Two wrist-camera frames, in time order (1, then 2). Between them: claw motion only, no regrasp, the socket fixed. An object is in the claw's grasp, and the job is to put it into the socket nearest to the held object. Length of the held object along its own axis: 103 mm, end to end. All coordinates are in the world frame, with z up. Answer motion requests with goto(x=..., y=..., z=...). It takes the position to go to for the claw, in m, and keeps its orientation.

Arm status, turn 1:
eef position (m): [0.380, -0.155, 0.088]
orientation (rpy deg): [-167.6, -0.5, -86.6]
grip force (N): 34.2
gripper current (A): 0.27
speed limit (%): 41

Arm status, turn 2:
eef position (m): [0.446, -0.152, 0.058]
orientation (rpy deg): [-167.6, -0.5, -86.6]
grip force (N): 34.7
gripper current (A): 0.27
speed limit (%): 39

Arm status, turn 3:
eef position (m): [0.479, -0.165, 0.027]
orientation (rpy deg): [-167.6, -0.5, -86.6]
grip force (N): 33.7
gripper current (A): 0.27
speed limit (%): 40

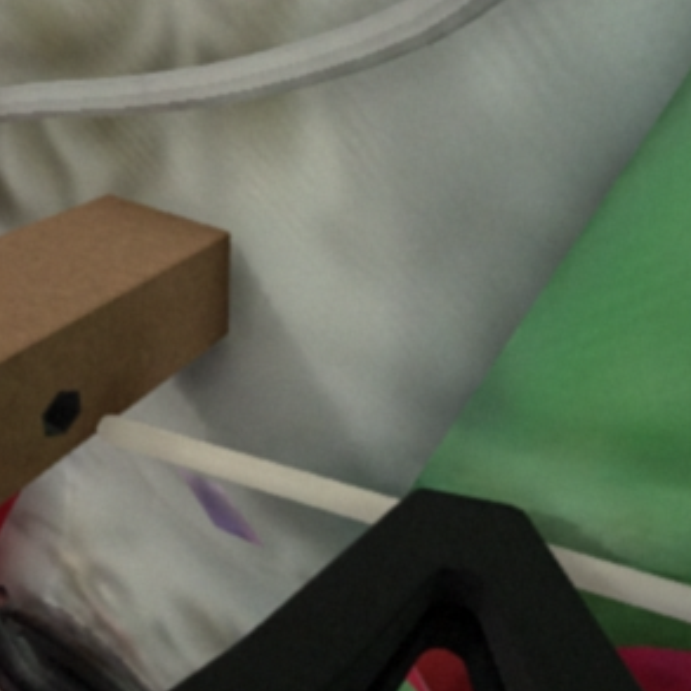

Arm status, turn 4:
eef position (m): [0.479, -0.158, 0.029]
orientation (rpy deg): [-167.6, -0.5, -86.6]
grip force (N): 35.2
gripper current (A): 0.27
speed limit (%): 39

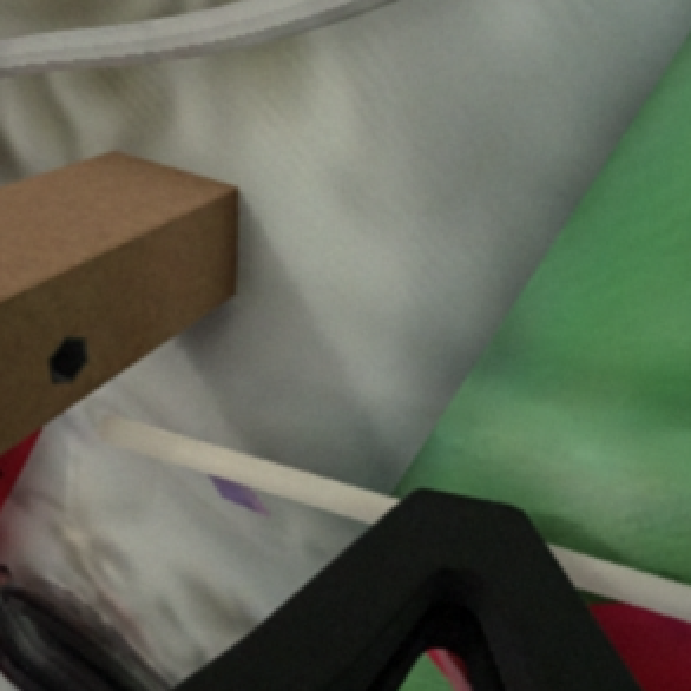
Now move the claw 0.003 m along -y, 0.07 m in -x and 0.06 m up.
goto(x=0.409, y=-0.161, z=0.089)
